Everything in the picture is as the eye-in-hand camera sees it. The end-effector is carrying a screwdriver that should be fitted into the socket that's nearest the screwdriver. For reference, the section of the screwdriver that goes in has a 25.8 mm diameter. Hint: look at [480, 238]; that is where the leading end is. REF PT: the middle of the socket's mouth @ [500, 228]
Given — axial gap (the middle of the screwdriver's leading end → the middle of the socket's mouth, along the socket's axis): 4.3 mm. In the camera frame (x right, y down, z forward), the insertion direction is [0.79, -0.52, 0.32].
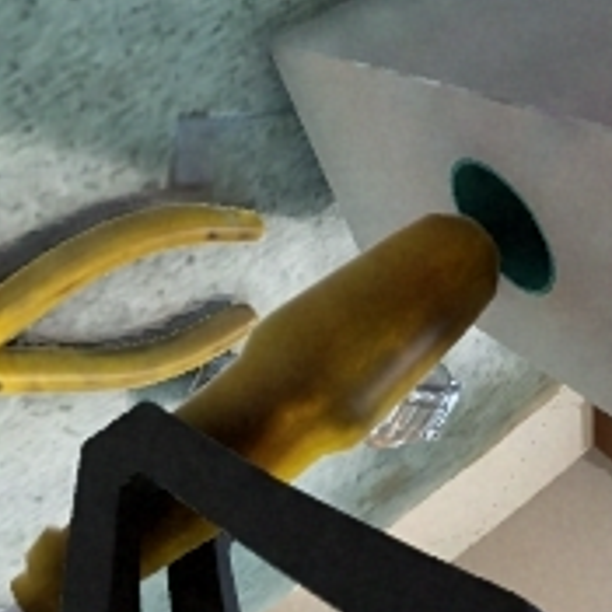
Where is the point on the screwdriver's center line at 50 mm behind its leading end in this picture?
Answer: [259, 423]

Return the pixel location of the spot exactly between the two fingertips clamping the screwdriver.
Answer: [158, 449]

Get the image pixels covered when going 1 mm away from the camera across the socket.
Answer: 2.3

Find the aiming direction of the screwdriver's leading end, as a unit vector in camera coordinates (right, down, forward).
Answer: [0.74, -0.61, 0.28]

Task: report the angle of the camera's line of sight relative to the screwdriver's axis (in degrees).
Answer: 70 degrees

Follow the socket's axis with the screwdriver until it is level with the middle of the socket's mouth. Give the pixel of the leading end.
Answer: [498, 226]

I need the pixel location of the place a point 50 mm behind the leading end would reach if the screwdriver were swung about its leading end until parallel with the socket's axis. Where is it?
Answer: [242, 400]

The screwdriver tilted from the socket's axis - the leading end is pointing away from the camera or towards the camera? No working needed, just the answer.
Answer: Towards

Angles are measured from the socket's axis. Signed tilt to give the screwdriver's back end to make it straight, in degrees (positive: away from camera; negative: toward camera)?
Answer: -3°

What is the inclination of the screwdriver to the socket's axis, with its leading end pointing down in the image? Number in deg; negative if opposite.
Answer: -6
